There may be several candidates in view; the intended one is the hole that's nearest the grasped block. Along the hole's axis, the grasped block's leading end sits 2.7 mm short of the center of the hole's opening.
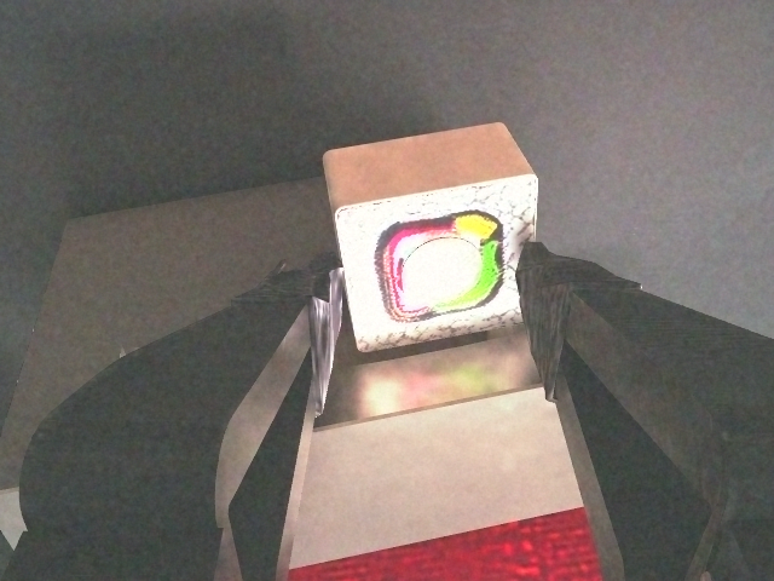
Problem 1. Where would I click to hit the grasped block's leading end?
(435, 306)

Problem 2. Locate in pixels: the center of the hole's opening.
(414, 318)

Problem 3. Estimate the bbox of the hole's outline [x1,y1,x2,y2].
[320, 272, 516, 371]

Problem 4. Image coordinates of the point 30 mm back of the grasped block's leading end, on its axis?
(428, 190)

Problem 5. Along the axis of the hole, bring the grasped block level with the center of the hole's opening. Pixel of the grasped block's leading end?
(435, 316)

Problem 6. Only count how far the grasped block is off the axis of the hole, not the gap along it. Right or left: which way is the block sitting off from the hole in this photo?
right

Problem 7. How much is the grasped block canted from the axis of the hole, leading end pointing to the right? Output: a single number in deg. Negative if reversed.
-1

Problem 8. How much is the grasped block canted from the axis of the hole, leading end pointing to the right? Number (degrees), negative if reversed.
-1

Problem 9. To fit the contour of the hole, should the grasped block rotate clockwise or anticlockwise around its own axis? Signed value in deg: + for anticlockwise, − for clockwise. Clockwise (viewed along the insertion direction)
1

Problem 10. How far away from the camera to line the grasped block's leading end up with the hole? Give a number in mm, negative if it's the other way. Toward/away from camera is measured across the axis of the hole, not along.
0

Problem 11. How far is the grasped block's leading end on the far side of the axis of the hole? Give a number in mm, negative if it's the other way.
0

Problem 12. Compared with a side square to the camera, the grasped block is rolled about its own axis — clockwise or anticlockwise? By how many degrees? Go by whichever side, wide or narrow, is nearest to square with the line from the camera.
anticlockwise, 10°

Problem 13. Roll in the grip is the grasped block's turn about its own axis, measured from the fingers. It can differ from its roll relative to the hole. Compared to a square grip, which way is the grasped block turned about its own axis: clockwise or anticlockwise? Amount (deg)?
anticlockwise, 9°

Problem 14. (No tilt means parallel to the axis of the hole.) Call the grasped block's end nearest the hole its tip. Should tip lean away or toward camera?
toward
